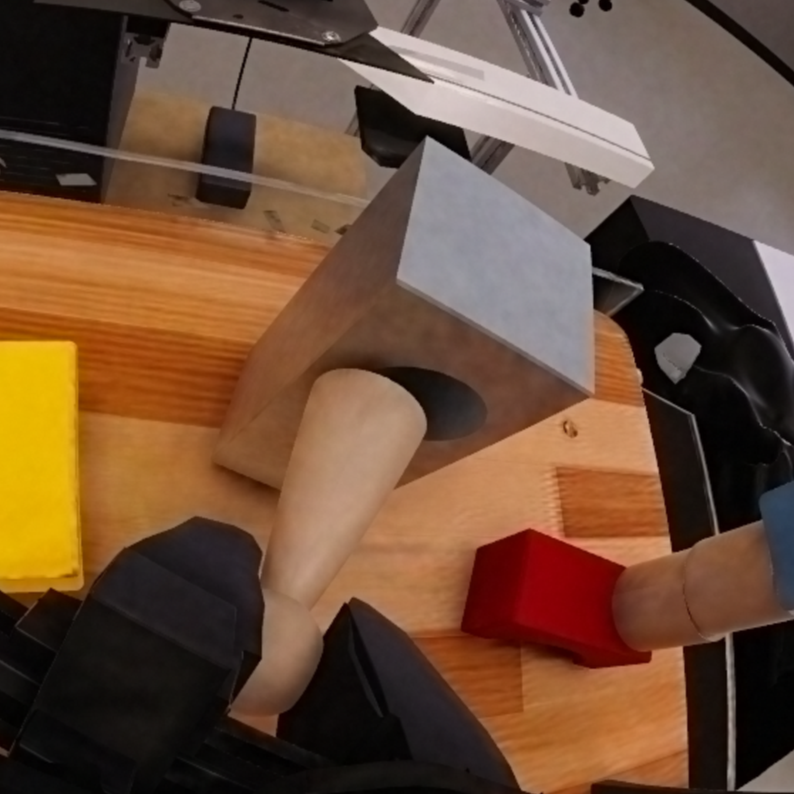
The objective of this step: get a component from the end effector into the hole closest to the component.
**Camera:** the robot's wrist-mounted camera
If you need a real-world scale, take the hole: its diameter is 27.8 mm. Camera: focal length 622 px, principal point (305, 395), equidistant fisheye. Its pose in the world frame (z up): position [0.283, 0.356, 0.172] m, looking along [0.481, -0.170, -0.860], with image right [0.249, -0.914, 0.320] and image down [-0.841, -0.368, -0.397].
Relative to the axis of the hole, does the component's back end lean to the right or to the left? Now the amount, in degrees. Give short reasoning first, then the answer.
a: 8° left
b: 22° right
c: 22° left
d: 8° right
Leading end at (368, 411)
50 mm back along its center line: (261, 648)
If it were straight, that would be at (303, 668)
The difference has a component of 42.6 px to the left
At about 6.2 px/mm, that's 42.6 / 6.2 = 6.9 mm
Its back end leans asin(6.9 / 50) = 8° that way, so its leading end points to the right
Answer: a

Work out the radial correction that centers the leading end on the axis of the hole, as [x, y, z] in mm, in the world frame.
[0.0, -9.2, 2.2]

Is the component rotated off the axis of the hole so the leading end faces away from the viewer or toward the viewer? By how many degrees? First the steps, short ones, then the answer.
If it were straight, the component would be seen about 61° from end-on
It's seen about 54° from end-on
Its back end leans 61 - 54 = 7° toward the viewer, so its leading end points away from the viewer
Answer: Away, 7°

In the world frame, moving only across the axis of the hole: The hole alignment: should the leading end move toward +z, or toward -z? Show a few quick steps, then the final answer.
Move to the right ≈ 9.4 mm, along [0.00, -0.94, 0.35]
Move away from the viewer ≈ 1.1 mm, along [0.00, -0.35, -0.94]
z: 9.4 × 0.35 + 1.1 × -0.94 = 2.3 mm
Answer: +z

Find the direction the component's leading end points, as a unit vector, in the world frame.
[0.98, -0.18, -0.08]

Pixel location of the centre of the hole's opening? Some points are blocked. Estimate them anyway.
(417, 407)

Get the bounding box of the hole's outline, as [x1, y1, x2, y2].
[349, 366, 487, 440]

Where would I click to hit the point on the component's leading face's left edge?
(311, 392)

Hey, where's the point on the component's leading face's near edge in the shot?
(375, 372)

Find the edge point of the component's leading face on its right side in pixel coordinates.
(426, 430)

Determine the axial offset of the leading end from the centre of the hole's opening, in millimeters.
4.0 mm

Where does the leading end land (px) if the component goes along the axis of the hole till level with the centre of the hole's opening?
(372, 394)

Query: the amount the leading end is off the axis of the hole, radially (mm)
9.4 mm
